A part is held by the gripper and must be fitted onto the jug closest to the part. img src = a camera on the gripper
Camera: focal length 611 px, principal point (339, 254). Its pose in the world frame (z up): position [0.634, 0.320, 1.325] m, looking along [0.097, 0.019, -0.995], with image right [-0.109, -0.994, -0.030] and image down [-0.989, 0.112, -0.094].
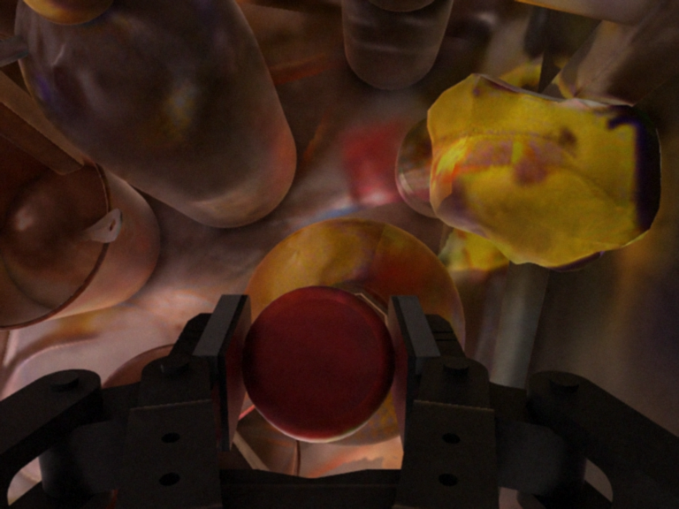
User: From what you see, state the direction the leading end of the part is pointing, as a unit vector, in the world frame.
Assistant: [-0.23, 0.09, -0.97]
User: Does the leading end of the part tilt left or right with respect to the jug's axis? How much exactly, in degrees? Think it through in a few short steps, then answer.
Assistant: Leading end at (319, 371)
20 mm back along its center line: (319, 358)
If it were straight, that would be at (313, 380)
The difference has a component of 5.3 px right
At about 4.35 px/mm, that's 5.3 / 4.35 = 1.2 mm
Its rear end leans asin(1.2 / 20) = 3° that way, so its leading end points left
So: Left, 3°
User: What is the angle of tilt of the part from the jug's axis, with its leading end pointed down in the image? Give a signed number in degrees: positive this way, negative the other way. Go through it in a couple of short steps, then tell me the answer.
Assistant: Leading end at (319, 371)
20 mm back along its center line: (319, 358)
If it were straight, that would be at (313, 380)
The difference has a component of 21.1 px up in the image
At about 4.41 px/mm, that's 21.1 / 4.41 = 4.8 mm
Its rear end leans asin(4.8 / 20) = 14° that way, so its leading end points down in the image
So: 14
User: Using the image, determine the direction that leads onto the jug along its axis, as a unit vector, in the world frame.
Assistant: [0.00, 0.00, -1.00]
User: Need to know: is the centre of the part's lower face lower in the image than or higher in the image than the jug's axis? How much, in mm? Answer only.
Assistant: Lower, 8.3 mm
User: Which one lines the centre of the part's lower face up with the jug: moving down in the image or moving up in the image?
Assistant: Up
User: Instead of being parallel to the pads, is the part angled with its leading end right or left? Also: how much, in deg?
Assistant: Left, 1°
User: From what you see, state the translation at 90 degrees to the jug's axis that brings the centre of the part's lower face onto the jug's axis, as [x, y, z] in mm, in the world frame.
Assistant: [7.5, -7.7, 0.0]
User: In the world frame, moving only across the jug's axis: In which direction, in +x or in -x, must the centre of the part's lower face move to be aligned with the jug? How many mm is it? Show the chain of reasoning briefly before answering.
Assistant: Move right ≈ 6.8 mm, along [-0.11, -0.99, 0.00]
Move down in the image ≈ -8.3 mm, along [-0.99, 0.11, 0.00]
x: 6.8 × -0.11 + -8.3 × -0.99 = 7.5 mm
So: +x, 7.5 mm
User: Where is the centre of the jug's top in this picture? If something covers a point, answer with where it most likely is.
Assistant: (347, 335)
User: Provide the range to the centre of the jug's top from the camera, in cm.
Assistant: 18.7 cm
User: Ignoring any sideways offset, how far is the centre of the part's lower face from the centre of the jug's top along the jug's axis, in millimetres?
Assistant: Unclear when looking along the axis: probably 15 to 35 mm. A side view would settle it.
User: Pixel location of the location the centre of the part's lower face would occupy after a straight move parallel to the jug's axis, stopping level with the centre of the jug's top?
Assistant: (324, 363)
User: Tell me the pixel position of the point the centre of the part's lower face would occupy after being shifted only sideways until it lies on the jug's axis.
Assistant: (345, 339)
